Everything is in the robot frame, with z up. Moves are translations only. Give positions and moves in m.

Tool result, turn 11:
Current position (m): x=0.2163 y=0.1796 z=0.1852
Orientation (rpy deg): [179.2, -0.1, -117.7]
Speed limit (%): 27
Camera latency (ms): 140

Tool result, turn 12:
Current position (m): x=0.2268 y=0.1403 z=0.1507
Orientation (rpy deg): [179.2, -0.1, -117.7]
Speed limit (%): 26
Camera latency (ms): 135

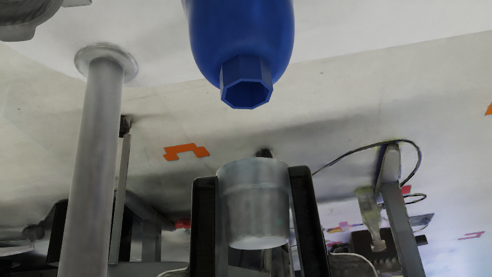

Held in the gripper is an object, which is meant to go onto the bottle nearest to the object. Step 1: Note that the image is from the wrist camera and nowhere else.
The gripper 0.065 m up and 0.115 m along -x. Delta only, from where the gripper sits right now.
x=-0.1150 y=0.0000 z=0.0650
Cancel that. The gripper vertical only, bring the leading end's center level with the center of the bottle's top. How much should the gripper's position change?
x=0.0000 y=0.0000 z=-0.0304
